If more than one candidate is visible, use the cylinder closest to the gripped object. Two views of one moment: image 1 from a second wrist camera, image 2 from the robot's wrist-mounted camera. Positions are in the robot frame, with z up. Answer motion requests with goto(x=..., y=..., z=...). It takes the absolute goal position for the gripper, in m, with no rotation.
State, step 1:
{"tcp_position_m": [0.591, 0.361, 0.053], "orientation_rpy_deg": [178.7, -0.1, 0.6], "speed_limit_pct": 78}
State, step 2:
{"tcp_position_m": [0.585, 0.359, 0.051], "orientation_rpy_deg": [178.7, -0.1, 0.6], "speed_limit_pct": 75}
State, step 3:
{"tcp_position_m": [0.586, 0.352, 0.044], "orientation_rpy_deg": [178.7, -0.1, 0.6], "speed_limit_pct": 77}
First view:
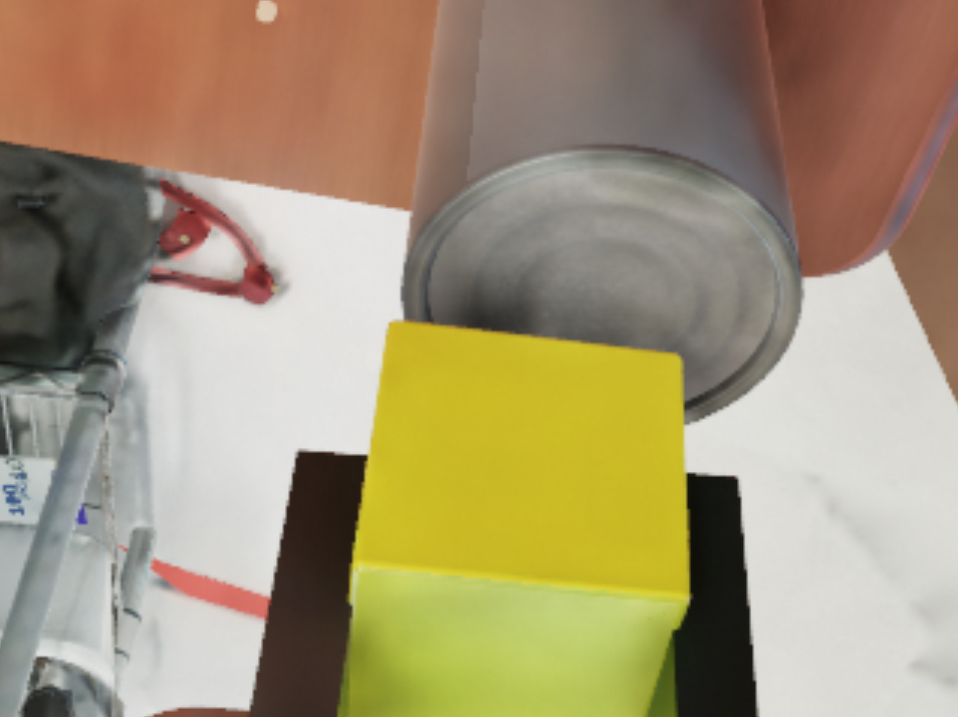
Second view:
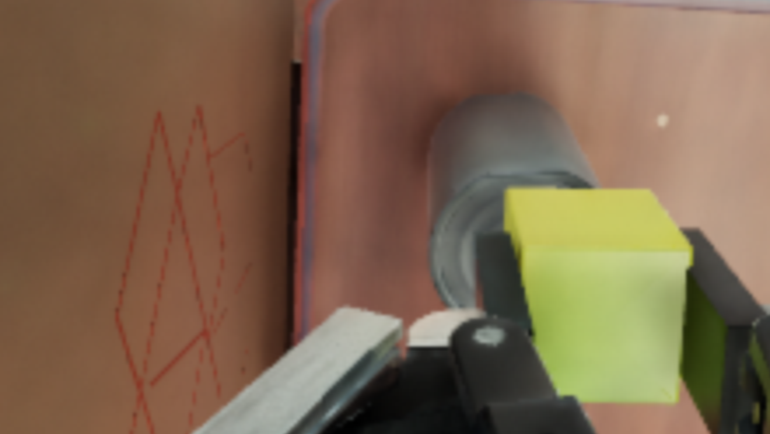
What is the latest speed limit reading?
77%

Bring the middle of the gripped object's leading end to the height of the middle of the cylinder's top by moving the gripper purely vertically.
goto(x=0.586, y=0.352, z=0.030)

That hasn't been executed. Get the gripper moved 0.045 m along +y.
goto(x=0.586, y=0.397, z=0.044)
